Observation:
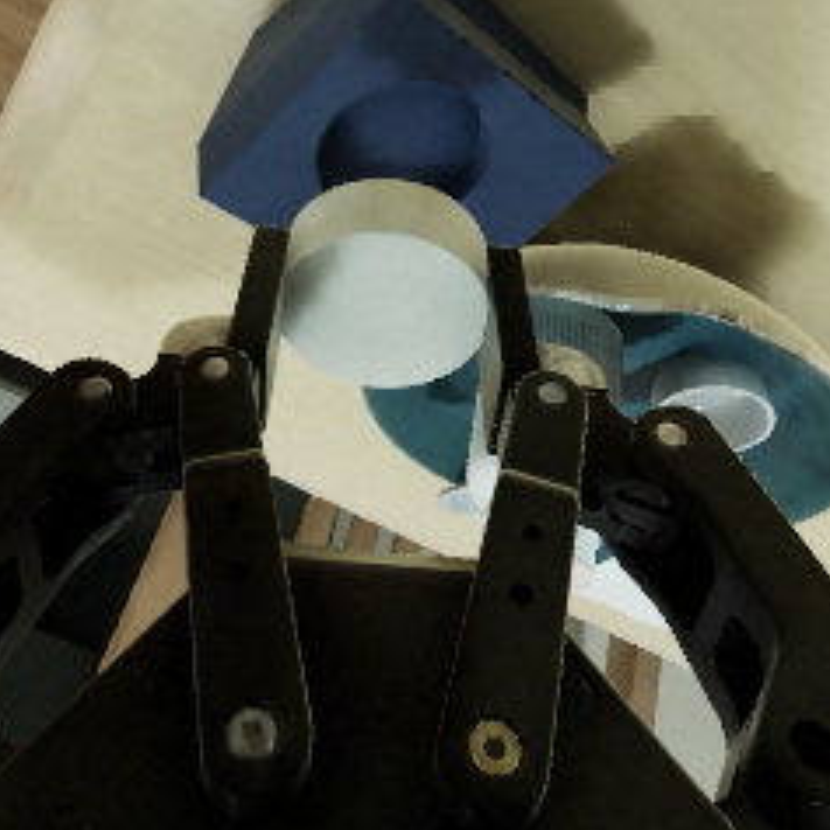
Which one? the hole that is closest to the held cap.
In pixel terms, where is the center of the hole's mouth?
x=404, y=157
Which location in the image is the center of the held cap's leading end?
x=385, y=259
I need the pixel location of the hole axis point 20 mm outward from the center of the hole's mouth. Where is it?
x=422, y=207
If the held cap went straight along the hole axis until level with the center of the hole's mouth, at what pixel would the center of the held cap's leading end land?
x=358, y=162
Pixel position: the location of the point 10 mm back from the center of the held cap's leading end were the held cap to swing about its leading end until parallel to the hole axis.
x=394, y=291
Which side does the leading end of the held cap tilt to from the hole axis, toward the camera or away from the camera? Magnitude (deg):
away, 4°
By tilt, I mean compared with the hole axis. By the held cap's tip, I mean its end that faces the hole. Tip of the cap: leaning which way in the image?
Right
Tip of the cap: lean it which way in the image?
Left
